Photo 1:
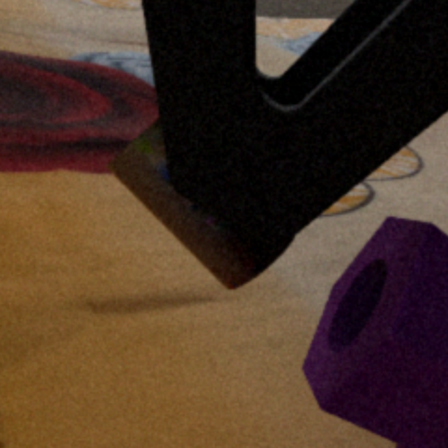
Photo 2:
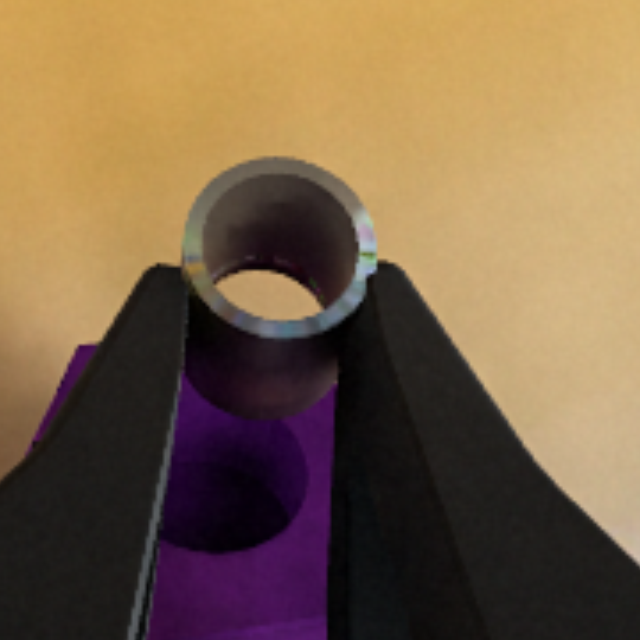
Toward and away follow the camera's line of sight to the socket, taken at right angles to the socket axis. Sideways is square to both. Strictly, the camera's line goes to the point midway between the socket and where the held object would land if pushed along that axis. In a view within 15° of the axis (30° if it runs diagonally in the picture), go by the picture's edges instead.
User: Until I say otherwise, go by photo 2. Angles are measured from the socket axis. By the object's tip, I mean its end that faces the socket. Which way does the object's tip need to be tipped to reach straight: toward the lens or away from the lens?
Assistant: Toward the lens, by 20.8°.
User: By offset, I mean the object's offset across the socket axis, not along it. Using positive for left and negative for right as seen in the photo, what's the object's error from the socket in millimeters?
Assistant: -2.7 mm
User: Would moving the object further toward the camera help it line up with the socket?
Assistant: Yes
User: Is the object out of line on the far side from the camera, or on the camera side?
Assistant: On the far side from the camera, 2.4 mm.
